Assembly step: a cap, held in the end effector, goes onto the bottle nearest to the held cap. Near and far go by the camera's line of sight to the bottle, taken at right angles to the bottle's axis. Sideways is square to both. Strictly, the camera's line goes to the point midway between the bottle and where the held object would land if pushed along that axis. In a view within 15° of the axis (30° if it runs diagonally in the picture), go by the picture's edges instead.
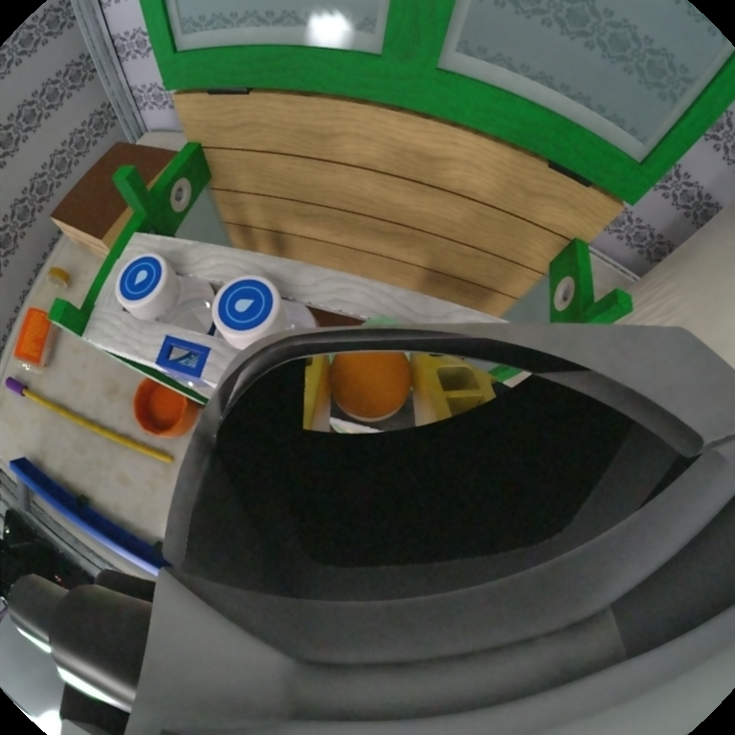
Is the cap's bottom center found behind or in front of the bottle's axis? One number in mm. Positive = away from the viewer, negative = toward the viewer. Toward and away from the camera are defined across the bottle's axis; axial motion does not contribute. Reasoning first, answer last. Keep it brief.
Bottom at (370, 382), bottle at (383, 344)
Gap along the axis ≈ 3.4 mm
Pushed straight on, it lands at (369, 384)
Its miss has a component of 42.3 px toward the viewer
Scale that way ≈ 2.38 px/mm
Offset = 42.3 / 2.38 = 17.8 mm
So: -17.8
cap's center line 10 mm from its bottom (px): (370, 376)
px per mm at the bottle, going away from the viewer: 2.3
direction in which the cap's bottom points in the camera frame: [0.00, 0.23, 0.97]
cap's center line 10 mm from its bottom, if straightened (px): (373, 375)
